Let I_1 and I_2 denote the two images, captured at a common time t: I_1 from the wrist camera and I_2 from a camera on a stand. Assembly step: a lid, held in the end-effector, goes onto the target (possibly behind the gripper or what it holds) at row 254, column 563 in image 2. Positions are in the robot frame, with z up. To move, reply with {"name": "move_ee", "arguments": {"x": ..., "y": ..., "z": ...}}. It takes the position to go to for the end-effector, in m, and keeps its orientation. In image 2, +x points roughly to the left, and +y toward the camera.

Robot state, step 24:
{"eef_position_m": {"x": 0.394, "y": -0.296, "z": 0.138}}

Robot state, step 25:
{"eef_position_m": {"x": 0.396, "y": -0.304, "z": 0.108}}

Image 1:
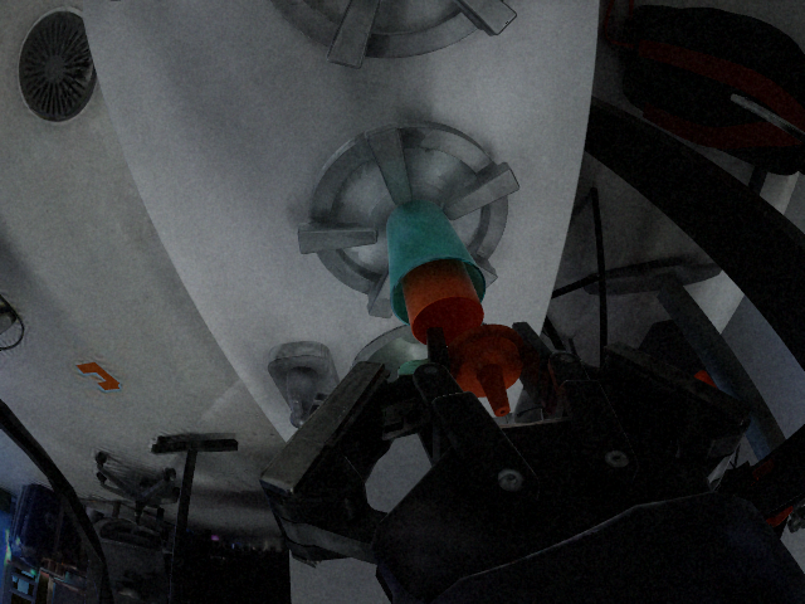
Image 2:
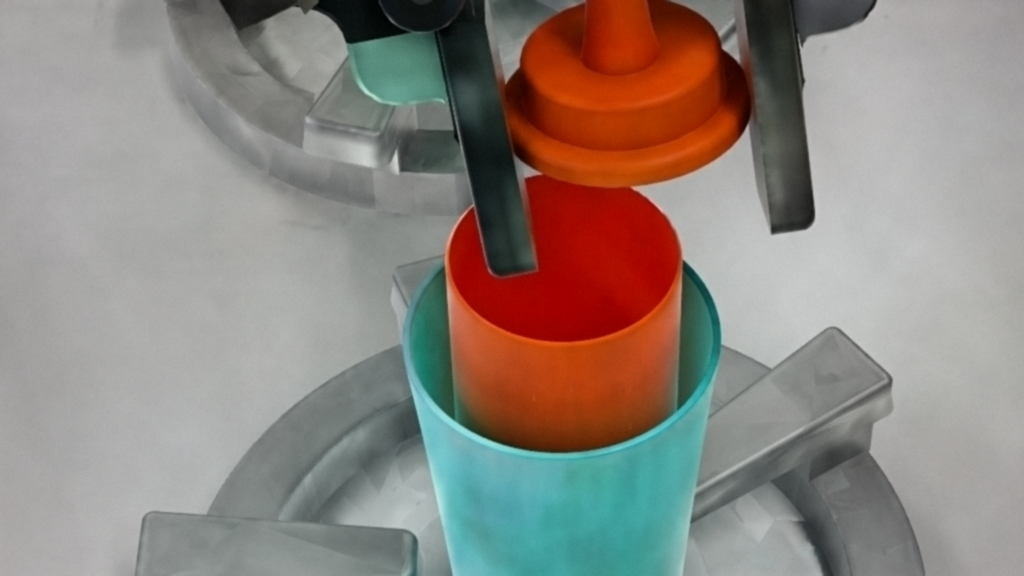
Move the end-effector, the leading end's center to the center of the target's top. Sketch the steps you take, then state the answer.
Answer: Now at {"x": 0.396, "y": -0.304, "z": 0.108}
Move by {"x": 0.009, "y": 0.004, "z": -0.024}
x: 0.396 + 0.009 = 0.405
y: -0.304 + 0.004 = -0.300
z: 0.108 - 0.024 = 0.084
Answer: {"name": "move_ee", "arguments": {"x": 0.405, "y": -0.300, "z": 0.084}}
